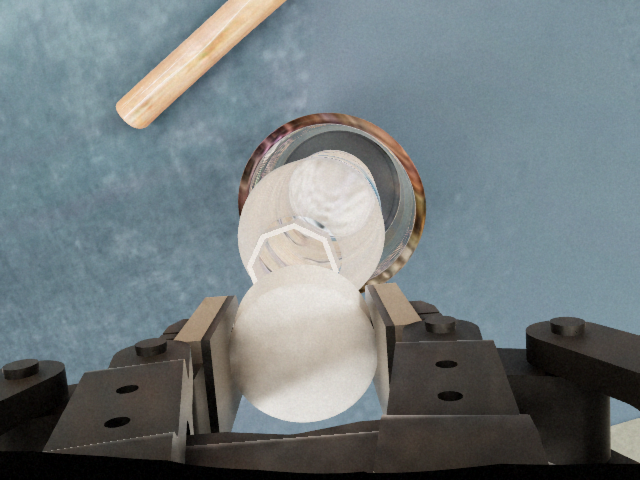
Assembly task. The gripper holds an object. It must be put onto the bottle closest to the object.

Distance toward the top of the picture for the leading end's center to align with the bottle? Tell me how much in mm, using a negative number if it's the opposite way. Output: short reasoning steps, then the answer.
Leading end at (303, 330), bottle at (292, 269)
Gap along the axis ≈ 33.0 mm
Pushed straight on, it lands at (314, 294)
Its miss has a component of 24.7 px toward the bottom of the picture
Scale that way ≈ 3.58 px/mm
Offset = 24.7 / 3.58 = 6.9 mm
Answer: +6.9
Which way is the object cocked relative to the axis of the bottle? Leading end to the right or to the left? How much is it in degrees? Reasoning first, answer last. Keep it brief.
Leading end at (303, 330)
10 mm back along its center line: (303, 348)
If it were straight, that would be at (298, 344)
The difference has a component of 4.3 px to the right
At about 4.82 px/mm, that's 4.3 / 4.82 = 0.9 mm
Its back end leans asin(0.9 / 10) = 5° that way, so its leading end points to the left
Answer: left, 5 degrees
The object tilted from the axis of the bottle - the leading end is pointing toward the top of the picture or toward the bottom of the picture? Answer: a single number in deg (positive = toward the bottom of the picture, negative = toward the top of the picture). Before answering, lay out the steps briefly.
Leading end at (303, 330)
10 mm back along its center line: (303, 348)
If it were straight, that would be at (298, 344)
The difference has a component of 4.4 px toward the bottom of the picture
At about 4.65 px/mm, that's 4.4 / 4.65 = 0.9 mm
Its back end leans asin(0.9 / 10) = 5° that way, so its leading end points toward the top of the picture
Answer: -5
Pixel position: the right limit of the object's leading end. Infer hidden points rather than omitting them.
(371, 329)
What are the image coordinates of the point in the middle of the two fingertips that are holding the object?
(304, 341)
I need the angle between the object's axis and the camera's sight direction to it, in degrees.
23 degrees
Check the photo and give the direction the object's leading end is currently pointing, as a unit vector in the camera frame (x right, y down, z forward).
[-0.02, -0.25, 0.97]
